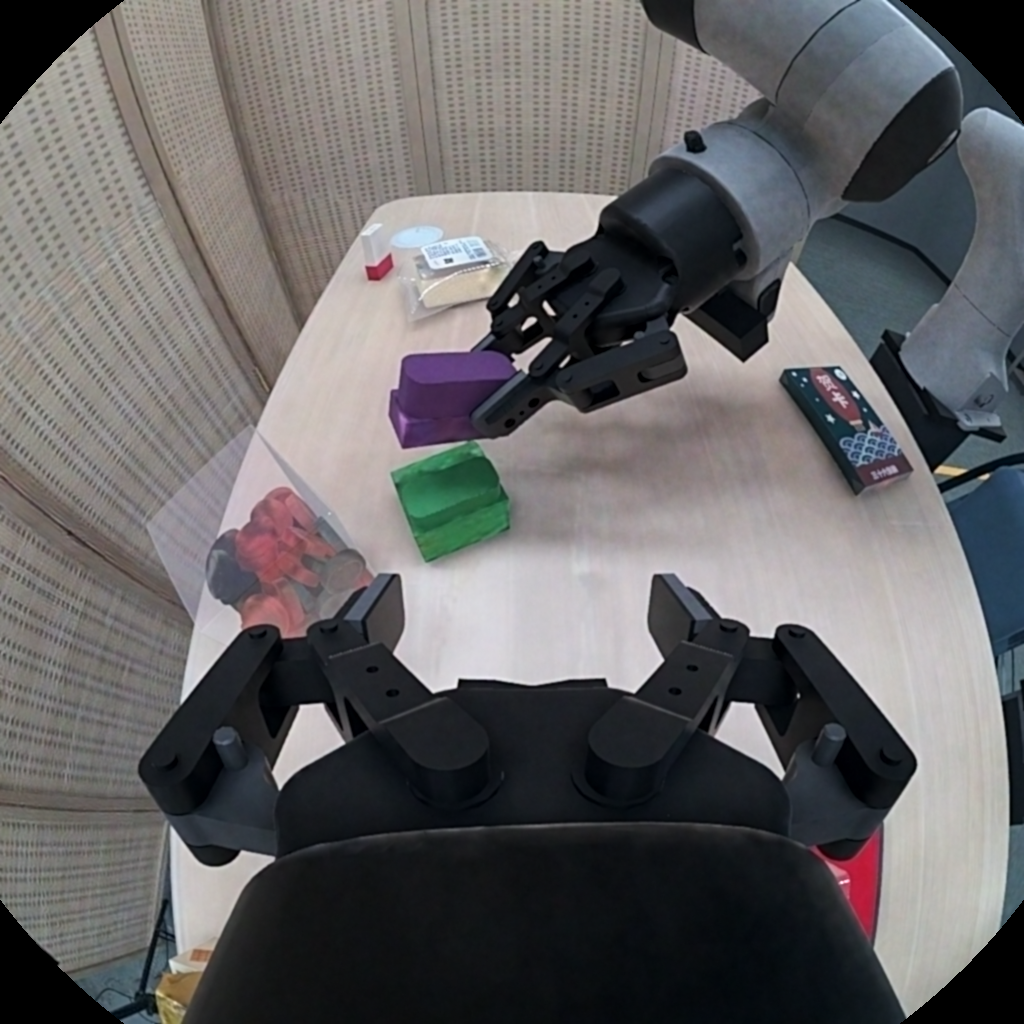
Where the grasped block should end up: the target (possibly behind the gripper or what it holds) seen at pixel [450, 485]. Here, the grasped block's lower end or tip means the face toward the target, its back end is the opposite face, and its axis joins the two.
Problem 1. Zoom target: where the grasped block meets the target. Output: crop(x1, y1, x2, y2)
crop(330, 280, 560, 510)
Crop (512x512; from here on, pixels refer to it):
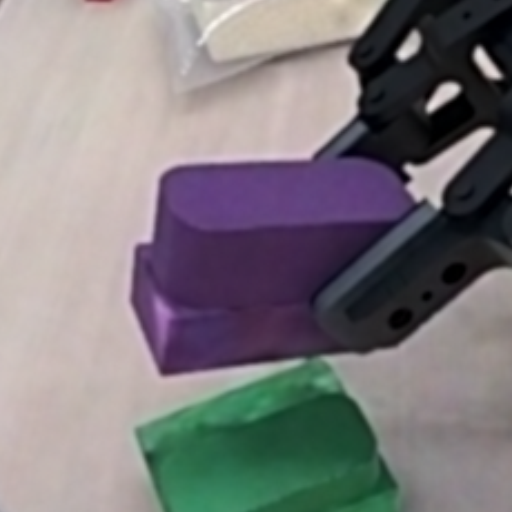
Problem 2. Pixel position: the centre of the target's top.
[267, 457]
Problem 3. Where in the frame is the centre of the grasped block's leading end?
[264, 323]
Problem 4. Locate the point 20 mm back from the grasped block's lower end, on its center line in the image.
[278, 258]
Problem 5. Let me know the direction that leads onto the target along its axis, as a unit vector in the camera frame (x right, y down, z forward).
[0.01, 0.51, 0.86]
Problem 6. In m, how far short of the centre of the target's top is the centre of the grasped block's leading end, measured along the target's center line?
0.0319 m
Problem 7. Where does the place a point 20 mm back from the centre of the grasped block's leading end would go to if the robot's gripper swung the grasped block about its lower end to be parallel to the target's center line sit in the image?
[254, 267]
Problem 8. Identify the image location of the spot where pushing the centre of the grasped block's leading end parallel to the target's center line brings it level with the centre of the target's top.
[278, 399]
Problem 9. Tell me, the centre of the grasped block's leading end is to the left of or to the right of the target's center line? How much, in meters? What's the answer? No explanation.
0.0063 m right
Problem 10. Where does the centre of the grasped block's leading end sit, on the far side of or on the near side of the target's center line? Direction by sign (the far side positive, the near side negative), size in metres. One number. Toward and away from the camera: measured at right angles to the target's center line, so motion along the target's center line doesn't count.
0.0182
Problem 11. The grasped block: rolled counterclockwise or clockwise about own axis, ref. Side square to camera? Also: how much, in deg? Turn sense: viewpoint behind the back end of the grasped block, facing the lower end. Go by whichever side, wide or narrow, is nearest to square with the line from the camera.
27 deg counterclockwise
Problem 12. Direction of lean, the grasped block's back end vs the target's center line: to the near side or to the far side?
far side
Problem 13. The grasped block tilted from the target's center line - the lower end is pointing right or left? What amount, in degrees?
17 deg left
